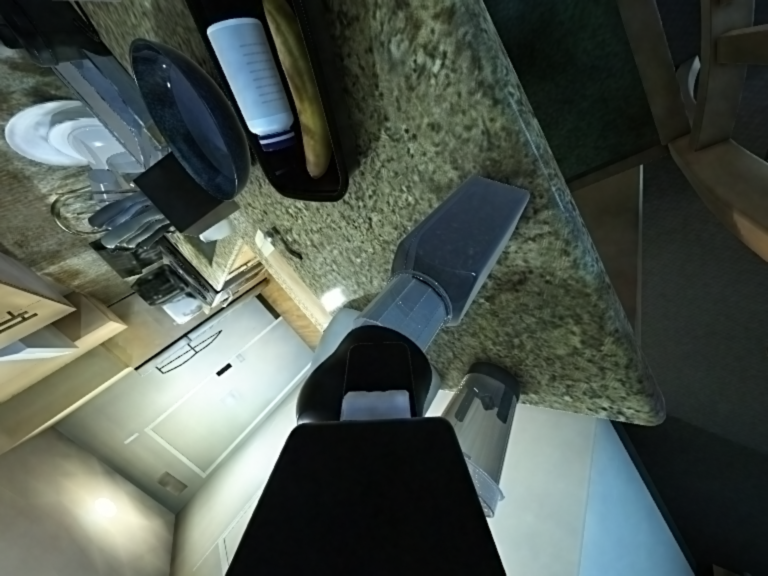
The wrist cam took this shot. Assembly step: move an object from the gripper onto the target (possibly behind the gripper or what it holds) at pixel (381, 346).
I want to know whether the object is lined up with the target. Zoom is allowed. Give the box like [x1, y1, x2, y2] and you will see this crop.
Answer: [280, 270, 490, 480]
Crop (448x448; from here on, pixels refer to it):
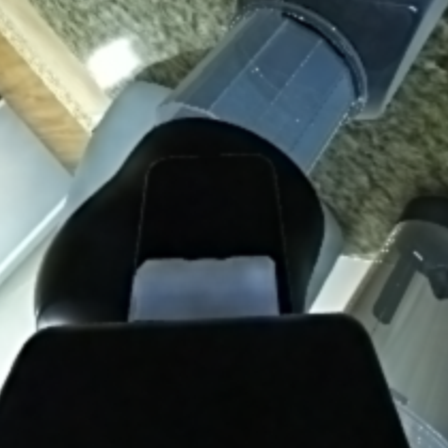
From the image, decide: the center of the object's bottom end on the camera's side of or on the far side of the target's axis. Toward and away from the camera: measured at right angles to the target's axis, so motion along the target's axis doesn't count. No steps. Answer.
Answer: camera's side
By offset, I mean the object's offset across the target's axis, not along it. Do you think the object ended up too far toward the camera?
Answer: Yes
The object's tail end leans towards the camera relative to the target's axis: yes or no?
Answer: yes
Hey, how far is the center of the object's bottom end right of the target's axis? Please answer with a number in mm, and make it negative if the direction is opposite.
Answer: 7
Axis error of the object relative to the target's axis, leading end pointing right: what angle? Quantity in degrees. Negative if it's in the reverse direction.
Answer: -6
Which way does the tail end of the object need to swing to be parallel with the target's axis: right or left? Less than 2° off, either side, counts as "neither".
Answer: left
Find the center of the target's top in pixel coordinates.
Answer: (216, 163)
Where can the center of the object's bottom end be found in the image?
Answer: (222, 203)
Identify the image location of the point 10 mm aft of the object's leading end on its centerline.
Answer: (204, 236)
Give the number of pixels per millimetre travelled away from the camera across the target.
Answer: 1.7
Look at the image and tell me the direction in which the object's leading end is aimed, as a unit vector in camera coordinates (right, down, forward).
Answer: [0.37, -0.45, 0.81]
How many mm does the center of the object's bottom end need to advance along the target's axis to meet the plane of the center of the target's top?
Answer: 11 mm
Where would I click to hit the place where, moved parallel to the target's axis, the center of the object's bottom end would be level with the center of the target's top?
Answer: (248, 168)
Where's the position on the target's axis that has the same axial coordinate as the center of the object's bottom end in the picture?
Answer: (191, 195)
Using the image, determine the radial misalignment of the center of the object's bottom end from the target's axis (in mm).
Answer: 11
